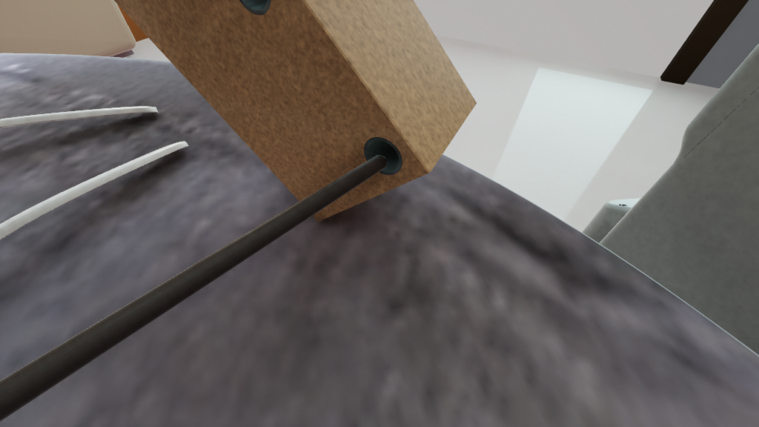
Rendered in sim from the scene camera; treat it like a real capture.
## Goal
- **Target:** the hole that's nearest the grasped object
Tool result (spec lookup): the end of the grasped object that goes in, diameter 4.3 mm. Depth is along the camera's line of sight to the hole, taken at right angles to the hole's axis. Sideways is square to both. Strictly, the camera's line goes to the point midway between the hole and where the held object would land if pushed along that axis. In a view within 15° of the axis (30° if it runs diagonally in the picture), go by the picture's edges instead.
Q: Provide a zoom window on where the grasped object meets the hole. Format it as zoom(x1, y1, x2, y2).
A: zoom(310, 100, 440, 230)
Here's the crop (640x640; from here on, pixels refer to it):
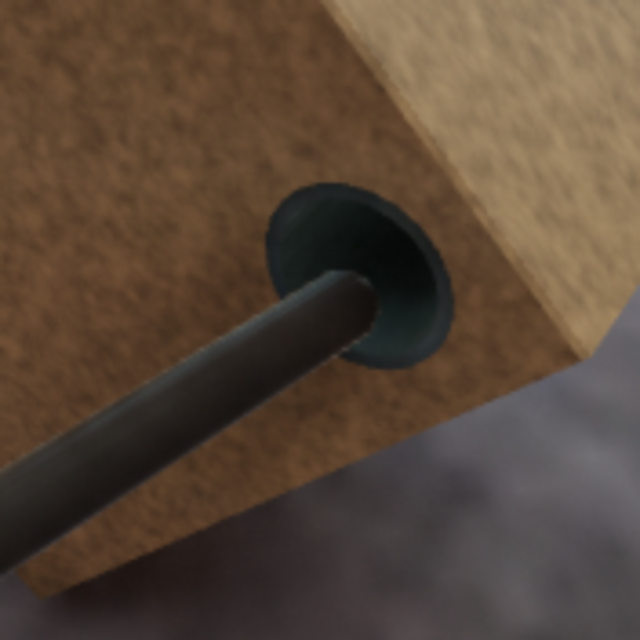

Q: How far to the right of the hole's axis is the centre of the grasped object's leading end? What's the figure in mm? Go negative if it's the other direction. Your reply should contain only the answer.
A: 0.7

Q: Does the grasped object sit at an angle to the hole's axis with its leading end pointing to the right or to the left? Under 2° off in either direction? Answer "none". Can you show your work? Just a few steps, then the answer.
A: Leading end at (359, 296)
20 mm back along its center line: (70, 479)
If it were straight, that would be at (155, 529)
The difference has a component of 98.3 px to the left
At about 21.77 px/mm, that's 98.3 / 21.77 = 4.5 mm
Its back end leans asin(4.5 / 20) = 13° that way, so its leading end points to the right
Answer: Right

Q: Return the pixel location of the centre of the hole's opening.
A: (357, 280)

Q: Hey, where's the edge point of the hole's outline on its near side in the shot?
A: (402, 228)

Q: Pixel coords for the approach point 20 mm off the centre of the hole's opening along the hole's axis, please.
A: (154, 508)

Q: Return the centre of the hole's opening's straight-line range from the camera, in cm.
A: 8.2 cm

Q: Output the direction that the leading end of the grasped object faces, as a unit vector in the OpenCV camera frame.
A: [0.69, -0.52, 0.51]

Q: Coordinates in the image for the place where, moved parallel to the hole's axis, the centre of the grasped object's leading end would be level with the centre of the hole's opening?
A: (365, 289)

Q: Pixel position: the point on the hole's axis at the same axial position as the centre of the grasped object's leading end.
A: (350, 287)

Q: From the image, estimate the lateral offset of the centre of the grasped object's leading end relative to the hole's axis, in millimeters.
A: 0.7
